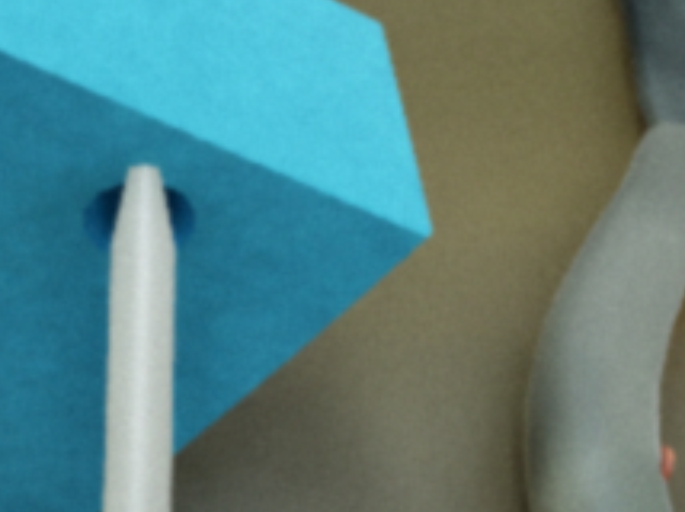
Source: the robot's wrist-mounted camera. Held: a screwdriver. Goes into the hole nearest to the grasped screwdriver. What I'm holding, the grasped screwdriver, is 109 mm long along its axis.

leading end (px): x=144, y=170
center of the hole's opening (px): x=139, y=221
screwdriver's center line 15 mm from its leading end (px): x=140, y=367
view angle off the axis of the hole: 48 deg
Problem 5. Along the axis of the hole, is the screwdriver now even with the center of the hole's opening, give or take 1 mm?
yes
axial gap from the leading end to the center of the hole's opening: 0.7 mm
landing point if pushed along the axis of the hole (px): x=143, y=163
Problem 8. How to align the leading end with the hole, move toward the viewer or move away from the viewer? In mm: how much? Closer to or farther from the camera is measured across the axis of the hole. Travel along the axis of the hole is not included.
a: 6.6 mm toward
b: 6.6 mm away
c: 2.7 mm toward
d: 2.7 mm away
b
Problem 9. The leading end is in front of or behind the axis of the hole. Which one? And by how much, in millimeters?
6.6 mm in front
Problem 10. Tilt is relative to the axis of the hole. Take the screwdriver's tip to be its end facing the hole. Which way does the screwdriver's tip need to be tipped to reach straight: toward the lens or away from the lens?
Away from the lens, by 26°.
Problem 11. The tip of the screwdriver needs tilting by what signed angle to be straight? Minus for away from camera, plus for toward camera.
-26°
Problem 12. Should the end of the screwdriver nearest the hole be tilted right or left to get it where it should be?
left
